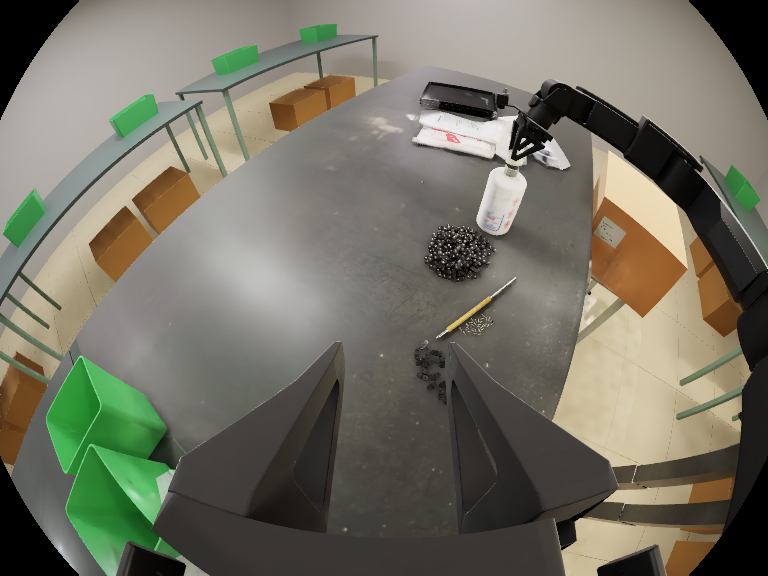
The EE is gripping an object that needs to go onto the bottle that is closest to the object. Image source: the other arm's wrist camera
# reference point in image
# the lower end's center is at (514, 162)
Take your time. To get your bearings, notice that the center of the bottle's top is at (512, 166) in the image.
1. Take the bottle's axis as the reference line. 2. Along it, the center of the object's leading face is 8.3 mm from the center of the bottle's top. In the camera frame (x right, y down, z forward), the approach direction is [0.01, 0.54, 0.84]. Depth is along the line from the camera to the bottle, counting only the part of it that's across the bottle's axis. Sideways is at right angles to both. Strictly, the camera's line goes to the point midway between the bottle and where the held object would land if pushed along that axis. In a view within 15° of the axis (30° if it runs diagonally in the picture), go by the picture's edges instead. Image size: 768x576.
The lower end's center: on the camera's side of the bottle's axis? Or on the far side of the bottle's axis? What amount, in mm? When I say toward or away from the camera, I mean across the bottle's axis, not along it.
Can't tell exactly from this view: probably between 5.0 mm to the camera's side and 16.0 mm to the far side. I'd look again from closer, or from another side.

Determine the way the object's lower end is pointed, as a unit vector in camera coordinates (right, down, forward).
[0.10, 0.66, 0.75]

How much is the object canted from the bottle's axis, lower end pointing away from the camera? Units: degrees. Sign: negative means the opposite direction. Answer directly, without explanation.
-5.6

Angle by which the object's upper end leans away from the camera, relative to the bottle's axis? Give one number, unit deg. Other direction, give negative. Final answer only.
+5.6

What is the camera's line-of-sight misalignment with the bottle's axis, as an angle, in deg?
61.2°

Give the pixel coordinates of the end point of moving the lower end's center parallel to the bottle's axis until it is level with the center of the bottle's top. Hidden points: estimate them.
(513, 165)

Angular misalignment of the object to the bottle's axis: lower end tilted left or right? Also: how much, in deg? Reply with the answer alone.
Right, 8.2°
